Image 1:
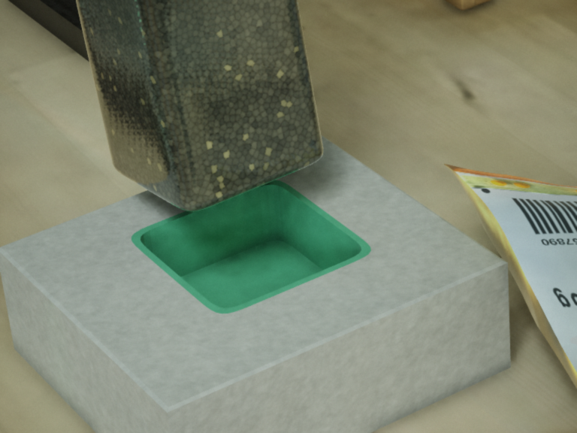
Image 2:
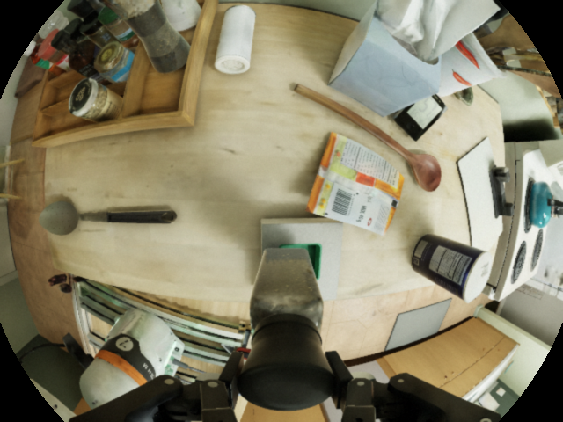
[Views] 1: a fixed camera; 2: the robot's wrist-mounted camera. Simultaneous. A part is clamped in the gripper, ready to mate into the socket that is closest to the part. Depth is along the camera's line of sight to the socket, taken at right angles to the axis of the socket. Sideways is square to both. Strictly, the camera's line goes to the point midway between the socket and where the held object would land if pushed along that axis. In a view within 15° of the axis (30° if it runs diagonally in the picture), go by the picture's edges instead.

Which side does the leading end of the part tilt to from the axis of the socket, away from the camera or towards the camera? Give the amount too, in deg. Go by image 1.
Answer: 6.4° towards
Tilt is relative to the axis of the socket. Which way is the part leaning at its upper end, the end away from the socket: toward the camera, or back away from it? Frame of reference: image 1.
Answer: Back away from it
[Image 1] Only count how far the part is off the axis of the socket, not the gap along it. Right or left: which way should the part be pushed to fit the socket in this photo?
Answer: It should be pushed to the right.
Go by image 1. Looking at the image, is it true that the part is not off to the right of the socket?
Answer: Yes
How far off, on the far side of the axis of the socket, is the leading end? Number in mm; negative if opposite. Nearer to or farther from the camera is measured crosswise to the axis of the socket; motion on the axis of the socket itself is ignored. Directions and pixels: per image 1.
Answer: +20.6
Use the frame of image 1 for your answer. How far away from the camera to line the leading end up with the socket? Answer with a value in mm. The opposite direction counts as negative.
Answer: -20.6
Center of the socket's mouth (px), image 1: (249, 243)
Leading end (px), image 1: (218, 165)
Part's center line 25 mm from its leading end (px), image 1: (203, 92)
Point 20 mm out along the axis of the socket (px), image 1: (243, 187)
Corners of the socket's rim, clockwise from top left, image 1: (132, 236), (274, 180), (369, 250), (222, 312)
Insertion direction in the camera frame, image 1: [0.08, 0.85, 0.52]
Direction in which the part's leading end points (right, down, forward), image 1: [0.17, 0.89, 0.43]
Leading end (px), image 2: (285, 266)
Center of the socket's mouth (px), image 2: (299, 263)
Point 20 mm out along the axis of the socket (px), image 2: (303, 269)
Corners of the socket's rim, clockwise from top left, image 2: (279, 245), (320, 244), (318, 279), (279, 282)
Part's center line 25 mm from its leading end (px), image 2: (285, 275)
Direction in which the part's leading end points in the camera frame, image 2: [0.02, -0.15, 0.99]
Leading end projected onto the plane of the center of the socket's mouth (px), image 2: (283, 262)
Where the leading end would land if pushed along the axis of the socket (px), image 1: (223, 211)
